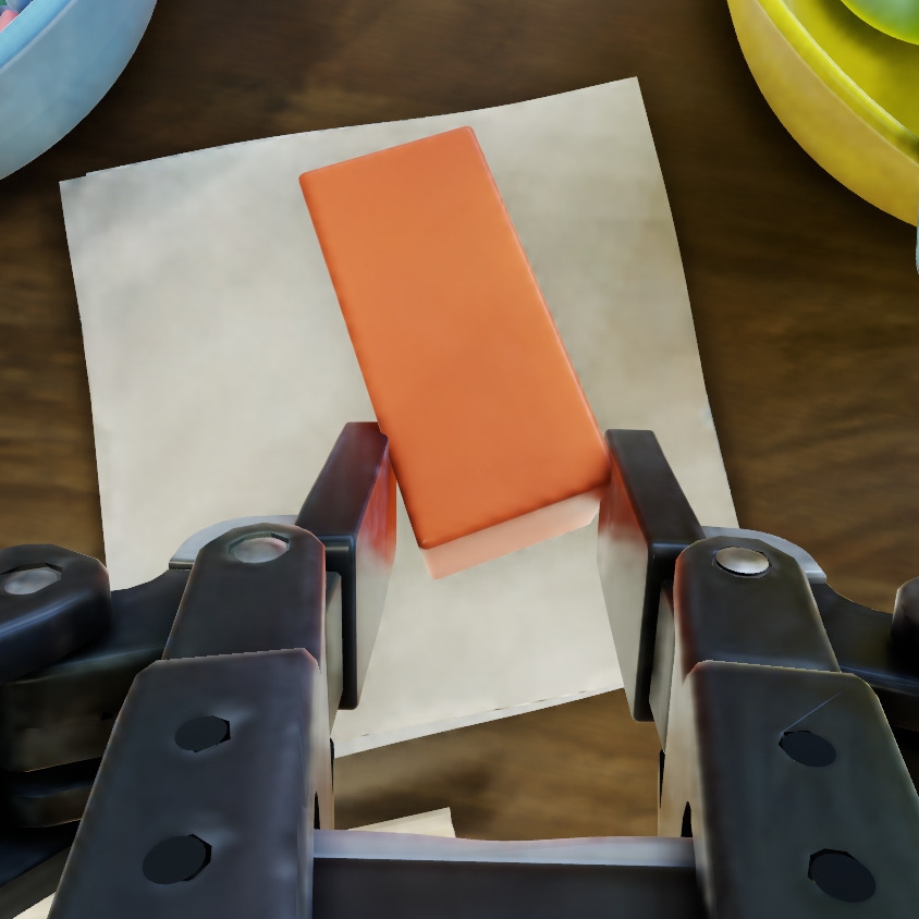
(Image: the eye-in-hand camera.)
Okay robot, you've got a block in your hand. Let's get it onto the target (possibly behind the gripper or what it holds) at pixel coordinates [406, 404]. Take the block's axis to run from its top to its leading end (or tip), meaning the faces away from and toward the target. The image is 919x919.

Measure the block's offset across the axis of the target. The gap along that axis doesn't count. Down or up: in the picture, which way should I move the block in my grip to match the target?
up
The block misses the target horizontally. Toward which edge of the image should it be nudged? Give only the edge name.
left
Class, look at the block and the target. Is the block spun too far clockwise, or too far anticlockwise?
anticlockwise
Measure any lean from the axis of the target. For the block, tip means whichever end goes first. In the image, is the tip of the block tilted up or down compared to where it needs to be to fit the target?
down
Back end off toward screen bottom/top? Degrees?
Toward screen top, 10.0°
